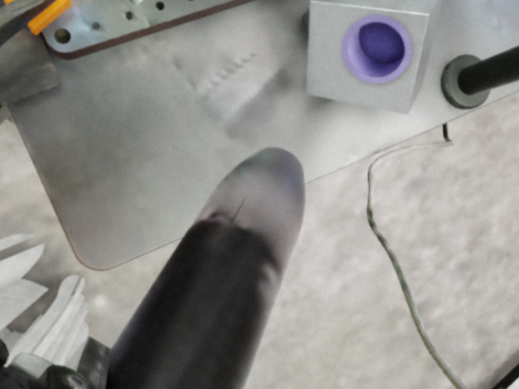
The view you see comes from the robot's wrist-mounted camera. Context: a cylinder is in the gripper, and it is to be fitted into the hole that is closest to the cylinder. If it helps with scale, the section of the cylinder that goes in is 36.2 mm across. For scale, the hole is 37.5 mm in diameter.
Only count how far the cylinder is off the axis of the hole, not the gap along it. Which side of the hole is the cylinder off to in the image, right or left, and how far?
Left, 2.8 mm
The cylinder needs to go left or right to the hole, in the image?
Right
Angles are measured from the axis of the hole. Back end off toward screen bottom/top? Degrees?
Toward screen top, 2.9°
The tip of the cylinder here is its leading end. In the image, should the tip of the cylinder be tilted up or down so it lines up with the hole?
up
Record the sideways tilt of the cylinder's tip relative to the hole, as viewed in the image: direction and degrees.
Left, 9.4°
